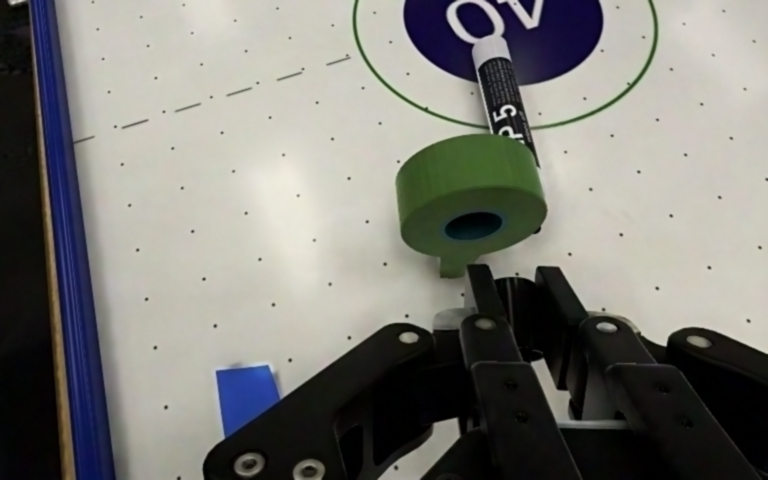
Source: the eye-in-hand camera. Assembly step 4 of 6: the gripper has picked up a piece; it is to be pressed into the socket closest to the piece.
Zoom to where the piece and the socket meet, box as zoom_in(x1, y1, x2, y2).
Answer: zoom_in(350, 130, 590, 370)
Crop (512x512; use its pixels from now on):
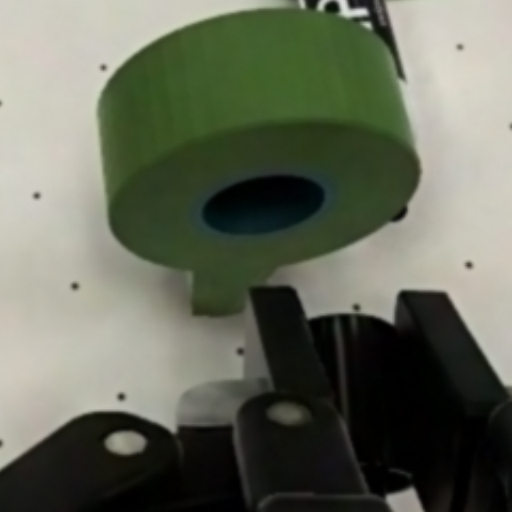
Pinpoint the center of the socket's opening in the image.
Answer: (263, 206)
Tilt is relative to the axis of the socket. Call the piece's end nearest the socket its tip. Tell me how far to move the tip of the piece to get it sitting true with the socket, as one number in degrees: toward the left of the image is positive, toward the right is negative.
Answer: 7°
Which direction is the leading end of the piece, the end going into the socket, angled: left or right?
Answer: right
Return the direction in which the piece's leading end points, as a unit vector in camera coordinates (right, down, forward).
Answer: [0.04, -0.89, 0.45]
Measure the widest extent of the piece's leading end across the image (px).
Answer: 109 px
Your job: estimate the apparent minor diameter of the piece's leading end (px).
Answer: 39 px
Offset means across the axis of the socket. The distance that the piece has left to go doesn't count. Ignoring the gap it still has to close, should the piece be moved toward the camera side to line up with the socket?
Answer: No
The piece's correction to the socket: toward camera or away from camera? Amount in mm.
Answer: Away from camera, 2.2 mm.
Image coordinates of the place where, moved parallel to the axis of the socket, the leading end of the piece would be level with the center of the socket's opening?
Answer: (312, 190)
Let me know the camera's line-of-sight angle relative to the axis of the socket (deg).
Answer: 63°
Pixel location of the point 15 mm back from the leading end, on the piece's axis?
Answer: (348, 428)
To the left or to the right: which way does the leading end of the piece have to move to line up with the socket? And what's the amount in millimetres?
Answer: left, 8.2 mm
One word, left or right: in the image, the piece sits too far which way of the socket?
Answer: right
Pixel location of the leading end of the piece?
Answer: (341, 332)
